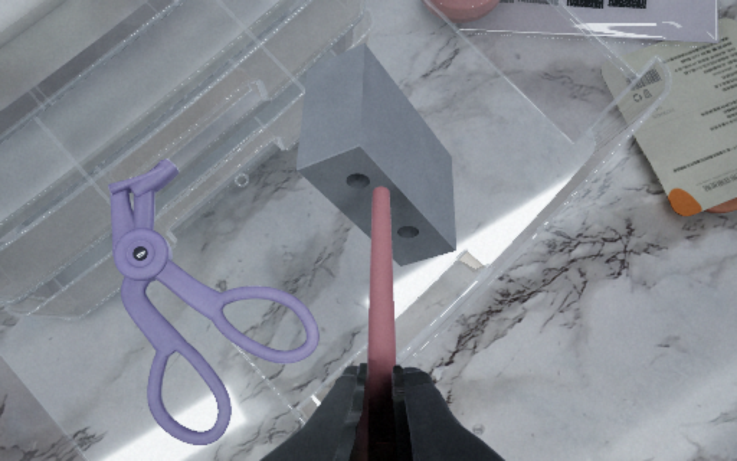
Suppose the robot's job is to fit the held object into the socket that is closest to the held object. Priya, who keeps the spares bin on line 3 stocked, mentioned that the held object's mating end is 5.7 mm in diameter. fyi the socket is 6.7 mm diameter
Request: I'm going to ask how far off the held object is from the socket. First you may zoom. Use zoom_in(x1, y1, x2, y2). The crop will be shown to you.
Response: zoom_in(250, 130, 430, 310)
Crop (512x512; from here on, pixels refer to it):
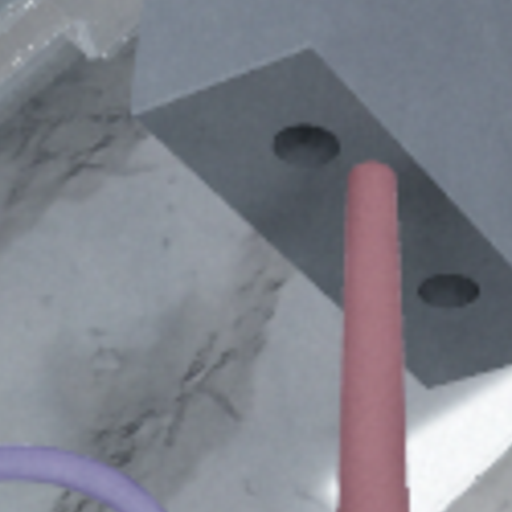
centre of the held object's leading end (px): (371, 172)
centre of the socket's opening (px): (306, 146)
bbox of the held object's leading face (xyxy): [346, 157, 396, 186]
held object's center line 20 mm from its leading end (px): (372, 350)
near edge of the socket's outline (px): (306, 124)
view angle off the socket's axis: 52 degrees
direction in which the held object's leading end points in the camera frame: [0.01, -0.83, 0.55]
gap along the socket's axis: 5 mm
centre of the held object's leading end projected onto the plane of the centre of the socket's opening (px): (372, 129)

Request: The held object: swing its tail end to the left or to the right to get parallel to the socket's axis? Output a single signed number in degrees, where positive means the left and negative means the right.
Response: 1

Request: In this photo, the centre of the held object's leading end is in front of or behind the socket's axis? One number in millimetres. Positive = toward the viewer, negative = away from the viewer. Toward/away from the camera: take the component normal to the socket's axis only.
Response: 3

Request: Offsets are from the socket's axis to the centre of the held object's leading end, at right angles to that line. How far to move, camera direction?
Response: 3 mm away from the camera.

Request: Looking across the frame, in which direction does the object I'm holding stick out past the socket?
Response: To the right.
